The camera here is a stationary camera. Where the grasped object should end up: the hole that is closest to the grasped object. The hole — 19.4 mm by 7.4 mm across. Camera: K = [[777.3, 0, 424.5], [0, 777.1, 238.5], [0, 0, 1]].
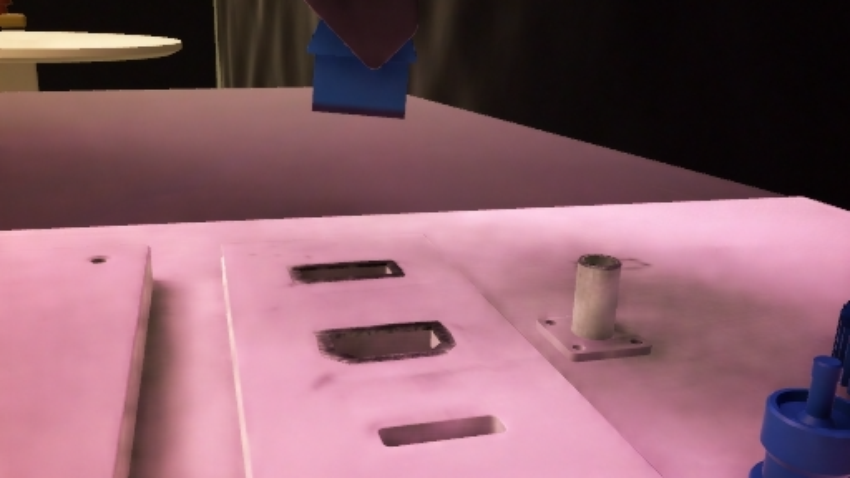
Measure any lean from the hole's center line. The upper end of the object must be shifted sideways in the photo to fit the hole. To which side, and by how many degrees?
Left, 3.5°
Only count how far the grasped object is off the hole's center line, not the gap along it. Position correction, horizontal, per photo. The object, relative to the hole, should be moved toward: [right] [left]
Left
